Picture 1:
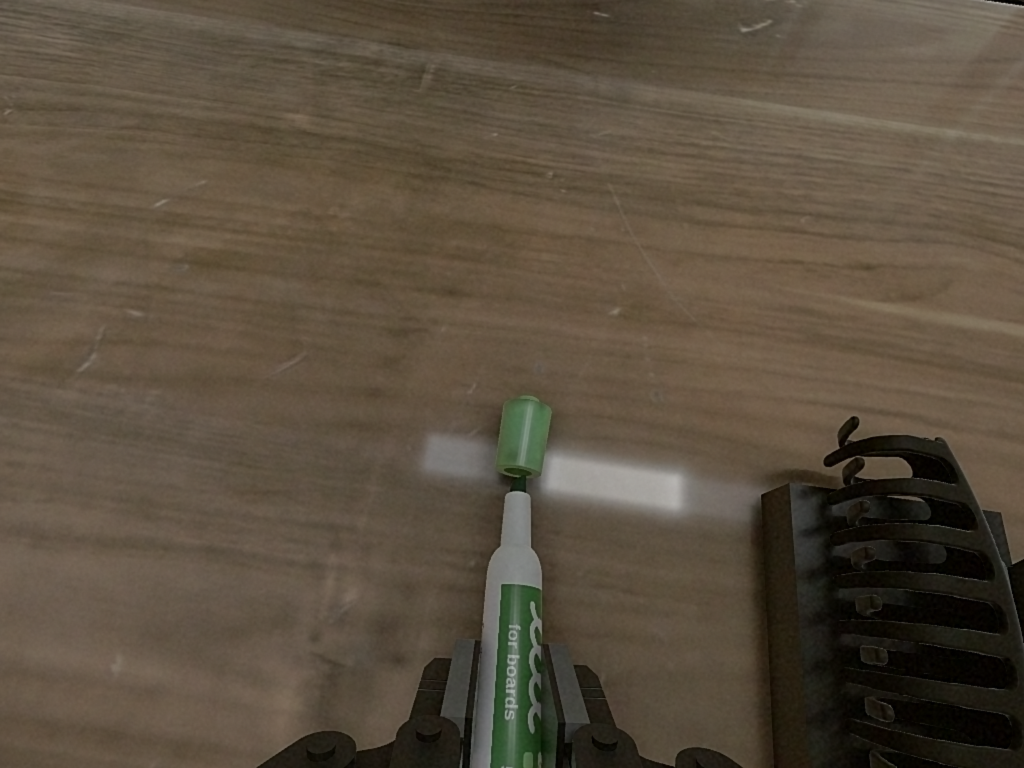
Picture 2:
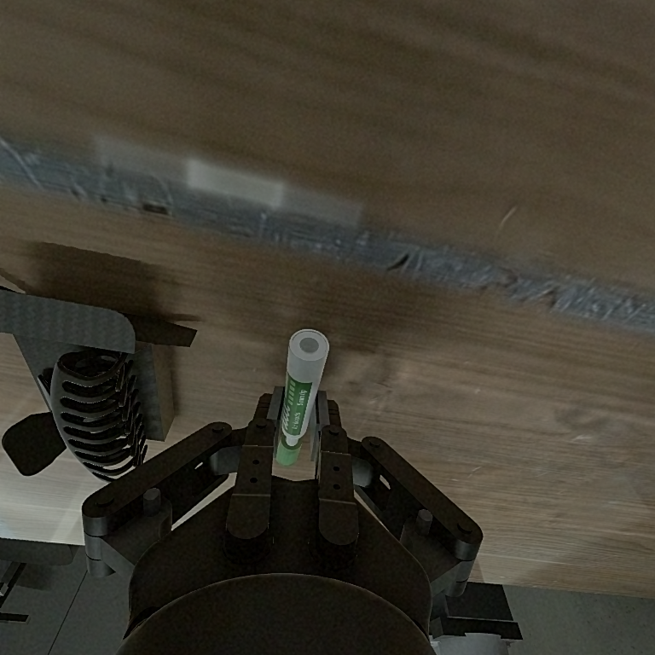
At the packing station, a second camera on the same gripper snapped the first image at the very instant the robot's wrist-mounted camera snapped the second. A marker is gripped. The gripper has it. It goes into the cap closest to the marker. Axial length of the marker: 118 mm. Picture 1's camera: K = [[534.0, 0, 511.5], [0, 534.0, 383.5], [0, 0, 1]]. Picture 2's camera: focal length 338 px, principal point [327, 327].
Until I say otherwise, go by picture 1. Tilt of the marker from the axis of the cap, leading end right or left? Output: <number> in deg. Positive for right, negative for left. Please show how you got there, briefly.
Leading end at [521, 475]
50 mm back along its center line: [514, 647]
If it were straight, that would be at [496, 646]
The difference has a component of 17.6 px right
At about 3.59 px/mm, that's 17.6 / 3.59 = 4.9 mm
Its tail end leans asin(4.9 / 50) = 6° that way, so its leading end points left
=> -6

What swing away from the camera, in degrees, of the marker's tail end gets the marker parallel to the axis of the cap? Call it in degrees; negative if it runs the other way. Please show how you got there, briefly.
If it were straight, the marker would be seen about 77° from end-on
It's seen about 68° from end-on
Its tail end leans 77 - 68 = 9° toward the camera, so its leading end points away from the camera
=> 9

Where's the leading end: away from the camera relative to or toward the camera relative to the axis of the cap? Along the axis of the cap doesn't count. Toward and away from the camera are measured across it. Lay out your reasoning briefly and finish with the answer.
Picture 1: leading end at [521, 475], cap at [518, 471]
Picture 2: leading end at [289, 444], cap at [291, 440]
Let g be the gap along the axis, d the offset away from picture 1's camera, and s the offset to the right in picture 1
s ≈ 1.3 mm
In picture 1 it looks 1.0 mm out along the axis: 0.97 g + 0.24 d = 1.0
In picture 2 it looks -3.4 mm out along the axis: 0.53 g + 0.83 d - 0.19 s = -3.4
Solving: g = 2.3 mm, d = -5.3 mm
=> toward
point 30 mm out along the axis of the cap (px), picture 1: [503, 565]
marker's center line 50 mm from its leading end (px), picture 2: [295, 412]
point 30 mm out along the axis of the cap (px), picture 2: [299, 416]
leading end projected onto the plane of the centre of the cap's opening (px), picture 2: [289, 446]
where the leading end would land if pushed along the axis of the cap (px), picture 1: [522, 468]

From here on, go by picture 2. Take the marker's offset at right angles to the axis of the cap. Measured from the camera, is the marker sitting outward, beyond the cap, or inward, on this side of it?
Inward

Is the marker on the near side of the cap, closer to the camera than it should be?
Yes

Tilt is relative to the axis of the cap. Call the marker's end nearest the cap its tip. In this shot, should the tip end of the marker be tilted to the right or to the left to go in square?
It should be tilted to the left.

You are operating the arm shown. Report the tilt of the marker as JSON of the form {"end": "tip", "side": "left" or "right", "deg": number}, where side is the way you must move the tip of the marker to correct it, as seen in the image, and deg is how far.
{"end": "tip", "side": "left", "deg": 3}
